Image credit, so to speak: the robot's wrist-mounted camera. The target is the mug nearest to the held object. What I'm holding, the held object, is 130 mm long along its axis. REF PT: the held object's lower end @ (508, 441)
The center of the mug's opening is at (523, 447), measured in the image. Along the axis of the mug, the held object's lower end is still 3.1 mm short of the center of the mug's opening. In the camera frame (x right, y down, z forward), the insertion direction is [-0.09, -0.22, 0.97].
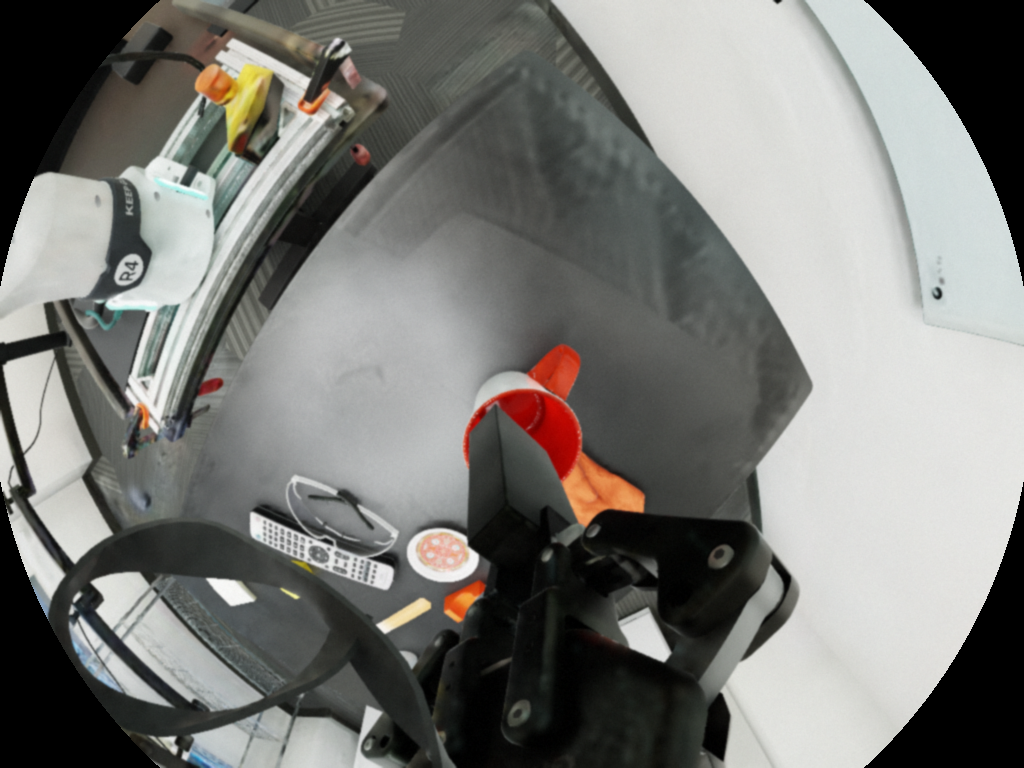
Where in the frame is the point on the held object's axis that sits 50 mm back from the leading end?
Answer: (515, 472)

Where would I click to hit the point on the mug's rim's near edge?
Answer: (510, 394)

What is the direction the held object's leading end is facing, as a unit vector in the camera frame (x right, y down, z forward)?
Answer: [-0.09, -0.22, 0.97]

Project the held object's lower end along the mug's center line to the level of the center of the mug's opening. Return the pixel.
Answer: (508, 439)

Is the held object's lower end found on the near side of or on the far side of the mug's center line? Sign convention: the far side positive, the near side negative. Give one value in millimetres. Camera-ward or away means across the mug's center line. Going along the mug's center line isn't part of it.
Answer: -9.1

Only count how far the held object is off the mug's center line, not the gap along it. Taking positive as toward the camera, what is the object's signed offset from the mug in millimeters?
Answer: +9.1 mm
